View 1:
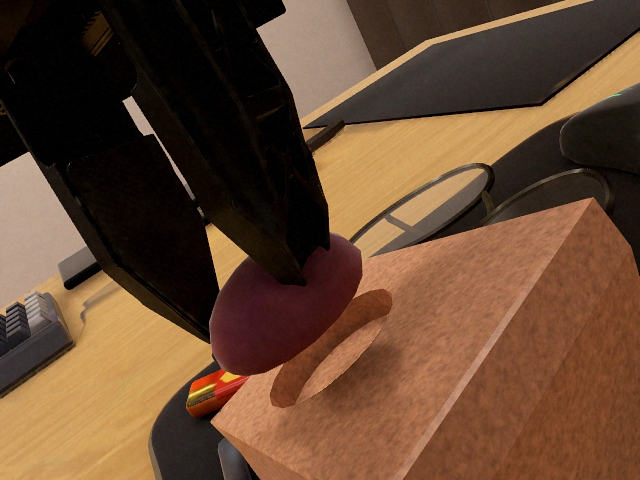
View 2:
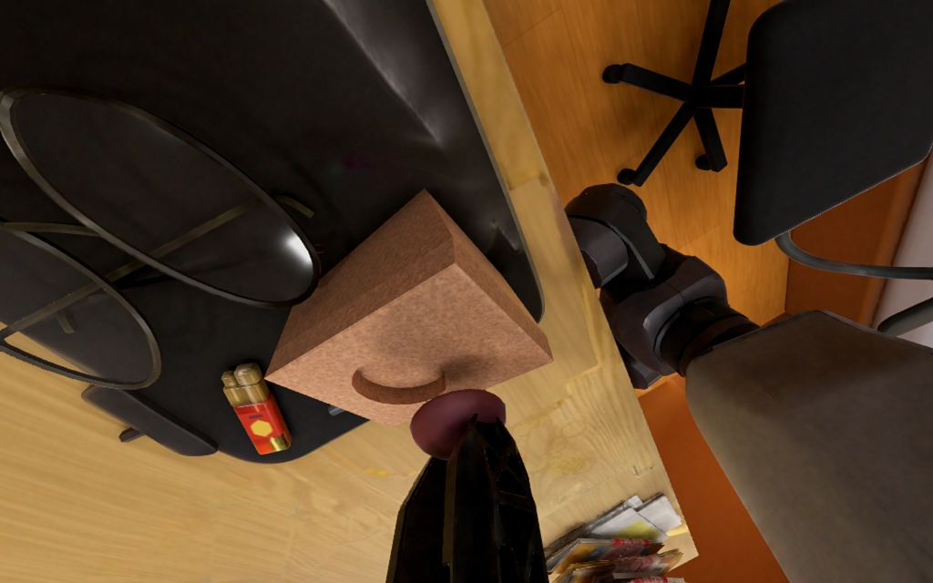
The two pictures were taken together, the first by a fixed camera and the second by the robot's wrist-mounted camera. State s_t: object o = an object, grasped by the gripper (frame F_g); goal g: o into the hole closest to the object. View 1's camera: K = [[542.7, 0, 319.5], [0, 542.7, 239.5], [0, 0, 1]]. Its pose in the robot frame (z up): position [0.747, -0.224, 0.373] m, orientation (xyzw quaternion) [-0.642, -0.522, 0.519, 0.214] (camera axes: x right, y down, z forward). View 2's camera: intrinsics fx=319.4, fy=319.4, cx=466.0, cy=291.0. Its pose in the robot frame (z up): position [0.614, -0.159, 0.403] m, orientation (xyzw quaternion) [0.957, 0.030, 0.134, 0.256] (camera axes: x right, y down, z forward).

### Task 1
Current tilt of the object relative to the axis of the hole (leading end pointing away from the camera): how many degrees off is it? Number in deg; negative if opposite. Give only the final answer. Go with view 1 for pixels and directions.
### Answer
8
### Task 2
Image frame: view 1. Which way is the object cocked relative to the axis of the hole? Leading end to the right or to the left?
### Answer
left
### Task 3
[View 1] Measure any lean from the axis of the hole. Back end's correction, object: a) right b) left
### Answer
b
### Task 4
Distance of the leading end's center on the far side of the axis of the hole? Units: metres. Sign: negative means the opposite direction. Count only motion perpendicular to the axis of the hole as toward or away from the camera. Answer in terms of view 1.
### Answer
-0.027
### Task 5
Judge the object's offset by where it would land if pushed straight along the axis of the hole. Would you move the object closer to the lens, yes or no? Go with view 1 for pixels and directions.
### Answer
No
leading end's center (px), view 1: [295, 311]
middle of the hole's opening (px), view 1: [329, 344]
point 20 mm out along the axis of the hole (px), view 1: [281, 293]
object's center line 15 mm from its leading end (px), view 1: [253, 263]
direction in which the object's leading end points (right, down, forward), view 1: [0.60, 0.74, 0.30]
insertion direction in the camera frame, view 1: [0.65, 0.74, 0.17]
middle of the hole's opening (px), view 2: [401, 383]
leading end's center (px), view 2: [457, 414]
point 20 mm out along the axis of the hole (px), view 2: [398, 426]
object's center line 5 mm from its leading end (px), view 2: [460, 425]
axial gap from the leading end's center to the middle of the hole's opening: 0.020 m
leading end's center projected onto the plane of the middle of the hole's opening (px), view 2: [455, 371]
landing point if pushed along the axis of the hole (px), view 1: [352, 373]
